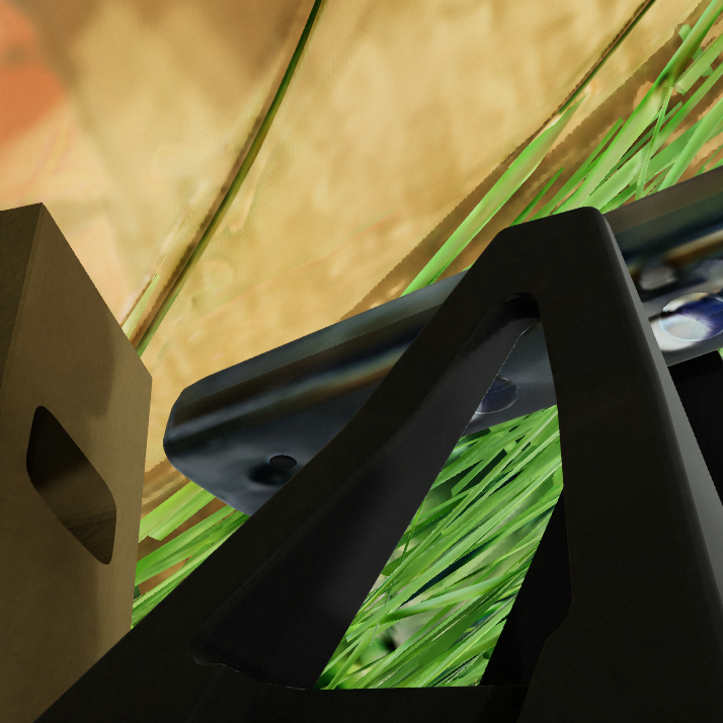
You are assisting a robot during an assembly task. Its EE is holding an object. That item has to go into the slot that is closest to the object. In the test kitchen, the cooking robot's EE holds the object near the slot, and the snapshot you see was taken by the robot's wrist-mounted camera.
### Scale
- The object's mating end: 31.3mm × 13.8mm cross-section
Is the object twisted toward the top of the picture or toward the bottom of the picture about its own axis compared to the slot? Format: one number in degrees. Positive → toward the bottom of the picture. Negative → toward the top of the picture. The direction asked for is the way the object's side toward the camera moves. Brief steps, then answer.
Across its leading end, its midline runs from (191, 489) to (204, 436)
Matched to the slot, that would run from (192, 490) to (203, 435)
So it's rolled about 2° toward the top of the picture
So: -2
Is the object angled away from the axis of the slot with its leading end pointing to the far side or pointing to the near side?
Far side
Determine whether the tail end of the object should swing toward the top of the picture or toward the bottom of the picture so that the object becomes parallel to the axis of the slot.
Down
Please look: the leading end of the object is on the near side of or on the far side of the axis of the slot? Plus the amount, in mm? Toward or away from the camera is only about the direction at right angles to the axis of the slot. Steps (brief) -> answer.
Leading end at (198, 462), slot at (75, 489)
Gap along the axis ≈ 21.6 mm
Pushed straight in, it lands at (61, 493)
Its miss has a component of 14.7 px to the near side
Scale that way ≈ 2.72 px/mm
Offset = 14.7 / 2.72 = 5.4 mm
So: Near side, 5.4 mm
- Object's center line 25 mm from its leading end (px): (334, 422)
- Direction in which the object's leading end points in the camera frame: [-0.91, 0.31, 0.27]
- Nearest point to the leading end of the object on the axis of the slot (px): (207, 459)
